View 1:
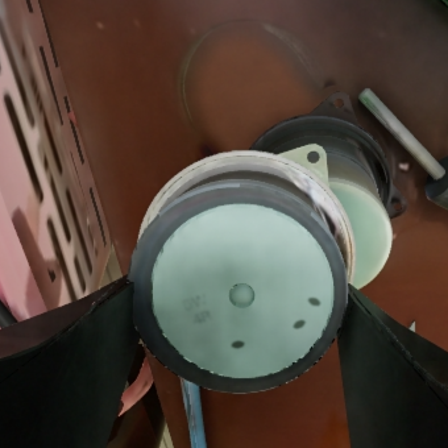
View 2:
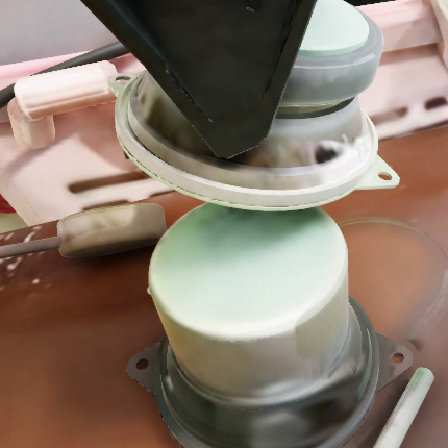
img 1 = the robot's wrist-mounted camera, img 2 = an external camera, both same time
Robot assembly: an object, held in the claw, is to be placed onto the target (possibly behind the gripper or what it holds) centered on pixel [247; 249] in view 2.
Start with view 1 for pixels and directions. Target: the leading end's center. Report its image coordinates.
[246, 256]

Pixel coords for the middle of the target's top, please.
[322, 245]

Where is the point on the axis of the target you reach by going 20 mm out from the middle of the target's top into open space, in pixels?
[327, 273]

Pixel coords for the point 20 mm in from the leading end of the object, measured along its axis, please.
[243, 276]

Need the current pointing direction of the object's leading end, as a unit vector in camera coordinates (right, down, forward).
[0.01, -0.18, 0.98]

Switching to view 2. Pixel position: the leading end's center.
[251, 129]

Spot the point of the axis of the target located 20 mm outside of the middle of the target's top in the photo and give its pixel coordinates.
[237, 194]

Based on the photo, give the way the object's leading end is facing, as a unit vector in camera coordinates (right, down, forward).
[-0.20, 0.76, 0.61]

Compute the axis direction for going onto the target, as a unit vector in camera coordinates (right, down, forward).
[0.05, 0.76, 0.65]

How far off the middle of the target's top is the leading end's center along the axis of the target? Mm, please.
20.7 mm

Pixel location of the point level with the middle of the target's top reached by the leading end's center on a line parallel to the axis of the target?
[259, 183]

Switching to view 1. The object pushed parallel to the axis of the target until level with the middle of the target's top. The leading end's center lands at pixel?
[250, 228]

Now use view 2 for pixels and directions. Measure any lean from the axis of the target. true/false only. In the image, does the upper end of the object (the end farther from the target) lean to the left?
false

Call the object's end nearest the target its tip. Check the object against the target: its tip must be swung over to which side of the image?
Right

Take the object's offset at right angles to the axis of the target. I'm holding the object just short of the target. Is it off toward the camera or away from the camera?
It's off away from the camera.

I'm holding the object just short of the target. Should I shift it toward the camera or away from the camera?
I should shift it toward the camera.

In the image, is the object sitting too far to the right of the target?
Yes

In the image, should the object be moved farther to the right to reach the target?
No
